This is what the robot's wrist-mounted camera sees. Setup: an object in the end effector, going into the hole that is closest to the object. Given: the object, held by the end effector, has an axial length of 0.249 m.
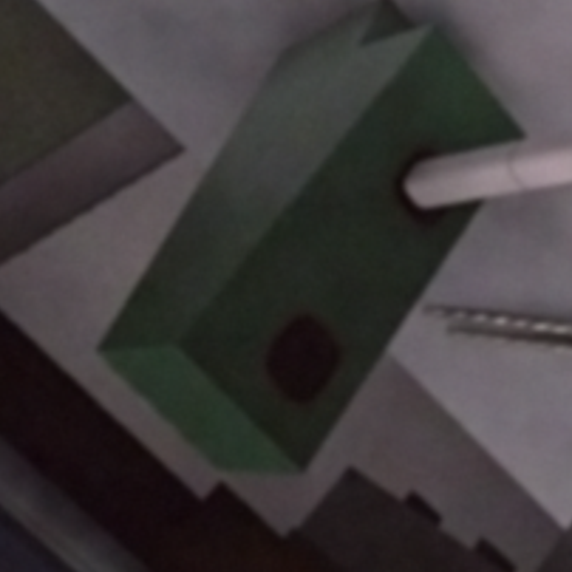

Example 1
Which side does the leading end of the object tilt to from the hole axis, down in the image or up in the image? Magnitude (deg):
0°
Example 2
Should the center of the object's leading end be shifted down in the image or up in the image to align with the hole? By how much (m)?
down, 0.001 m
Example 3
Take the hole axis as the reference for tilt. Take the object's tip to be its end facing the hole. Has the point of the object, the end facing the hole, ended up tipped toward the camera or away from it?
Toward the camera
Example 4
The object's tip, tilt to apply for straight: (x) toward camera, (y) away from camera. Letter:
y
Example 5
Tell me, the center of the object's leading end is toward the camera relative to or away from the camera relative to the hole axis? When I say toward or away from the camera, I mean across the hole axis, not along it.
toward
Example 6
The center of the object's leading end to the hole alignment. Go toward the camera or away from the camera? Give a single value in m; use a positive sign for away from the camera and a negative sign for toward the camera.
0.004
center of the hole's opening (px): (426, 187)
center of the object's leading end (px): (420, 185)
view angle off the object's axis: 40°
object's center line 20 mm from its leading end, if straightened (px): (495, 170)
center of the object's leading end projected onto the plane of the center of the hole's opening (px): (407, 187)
